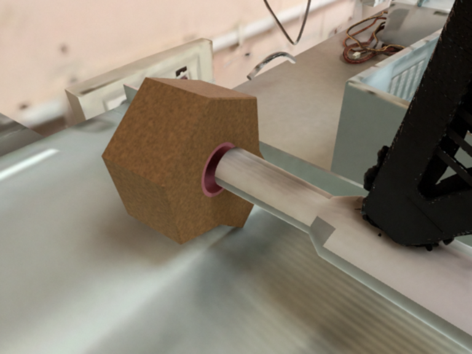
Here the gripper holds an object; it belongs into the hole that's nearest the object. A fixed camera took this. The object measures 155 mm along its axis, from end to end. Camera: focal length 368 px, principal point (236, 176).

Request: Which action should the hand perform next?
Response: Tilt the object's rear end 5.3° up in the image, pivoting on its leading end. Shift the object 2.4 mm down in the image. Then slide it straight in.
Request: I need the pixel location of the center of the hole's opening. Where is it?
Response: (220, 169)
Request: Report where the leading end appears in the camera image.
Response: (229, 165)
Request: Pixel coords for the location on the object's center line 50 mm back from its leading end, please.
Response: (352, 233)
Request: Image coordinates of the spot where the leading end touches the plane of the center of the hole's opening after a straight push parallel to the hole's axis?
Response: (223, 163)
